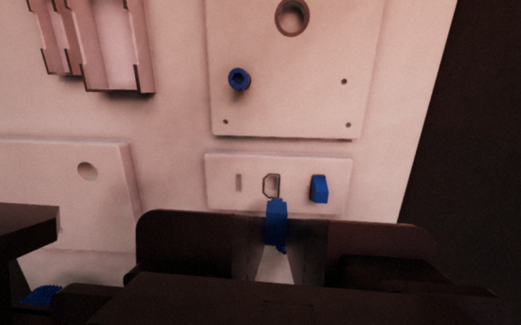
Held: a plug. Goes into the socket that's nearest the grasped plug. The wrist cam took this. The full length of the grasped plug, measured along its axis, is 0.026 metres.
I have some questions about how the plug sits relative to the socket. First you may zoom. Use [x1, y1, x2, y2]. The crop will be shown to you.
[230, 150, 330, 250]
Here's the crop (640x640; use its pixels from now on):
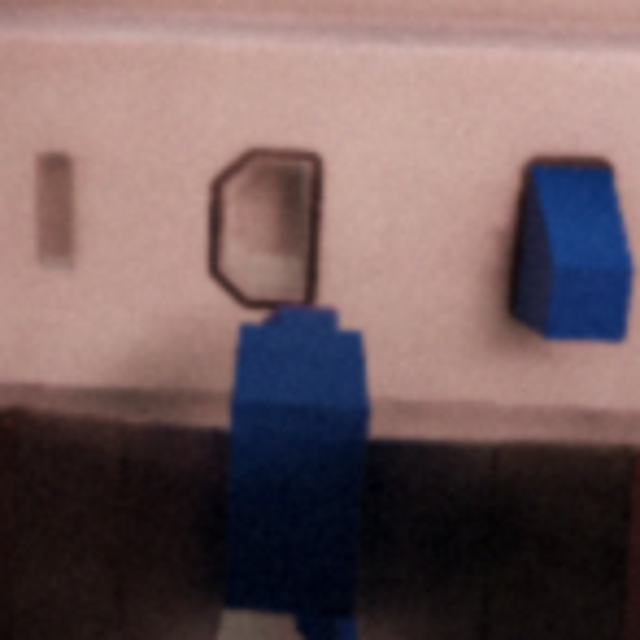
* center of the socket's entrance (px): [264, 231]
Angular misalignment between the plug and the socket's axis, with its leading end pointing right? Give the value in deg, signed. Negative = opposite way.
1.2
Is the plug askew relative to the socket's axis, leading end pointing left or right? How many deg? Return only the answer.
right, 1.2°
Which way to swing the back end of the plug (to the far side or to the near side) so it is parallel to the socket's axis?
far side
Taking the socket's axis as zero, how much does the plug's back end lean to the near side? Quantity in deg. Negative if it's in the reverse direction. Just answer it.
4.8
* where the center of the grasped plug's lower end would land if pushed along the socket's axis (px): [292, 256]
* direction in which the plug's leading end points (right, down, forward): [0.08, -0.25, 0.97]
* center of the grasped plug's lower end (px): [295, 376]
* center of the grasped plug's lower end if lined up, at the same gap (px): [262, 346]
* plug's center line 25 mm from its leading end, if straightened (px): [300, 524]
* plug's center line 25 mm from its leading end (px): [294, 504]
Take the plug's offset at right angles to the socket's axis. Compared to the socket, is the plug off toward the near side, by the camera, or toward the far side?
Toward the far side, 4 mm.
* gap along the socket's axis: 29 mm
